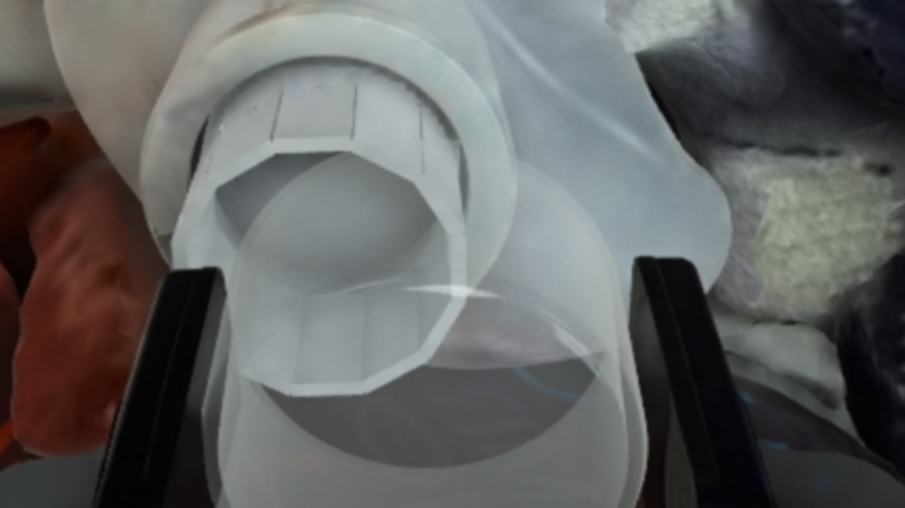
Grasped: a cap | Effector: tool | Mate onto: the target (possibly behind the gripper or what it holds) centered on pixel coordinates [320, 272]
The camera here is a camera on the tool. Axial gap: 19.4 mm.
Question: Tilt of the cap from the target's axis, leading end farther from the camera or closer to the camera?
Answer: Closer
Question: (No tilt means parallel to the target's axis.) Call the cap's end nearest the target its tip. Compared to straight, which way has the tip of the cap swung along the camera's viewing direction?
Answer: Toward the camera
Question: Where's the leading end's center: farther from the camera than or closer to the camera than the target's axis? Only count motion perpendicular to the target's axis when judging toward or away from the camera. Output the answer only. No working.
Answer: Closer
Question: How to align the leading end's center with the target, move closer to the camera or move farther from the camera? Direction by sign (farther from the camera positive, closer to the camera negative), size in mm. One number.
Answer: 6
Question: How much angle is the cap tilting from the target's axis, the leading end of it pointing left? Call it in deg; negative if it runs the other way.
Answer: -1
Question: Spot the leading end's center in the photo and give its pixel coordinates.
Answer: x=423, y=315
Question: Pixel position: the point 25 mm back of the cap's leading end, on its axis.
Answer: x=424, y=462
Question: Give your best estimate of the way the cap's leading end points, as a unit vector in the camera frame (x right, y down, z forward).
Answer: [0.04, -0.38, 0.93]
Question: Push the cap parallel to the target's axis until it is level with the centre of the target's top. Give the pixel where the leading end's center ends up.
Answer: x=419, y=236
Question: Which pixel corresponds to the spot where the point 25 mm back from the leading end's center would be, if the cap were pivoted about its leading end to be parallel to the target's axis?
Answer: x=430, y=454
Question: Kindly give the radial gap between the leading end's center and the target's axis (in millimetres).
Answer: 14 mm
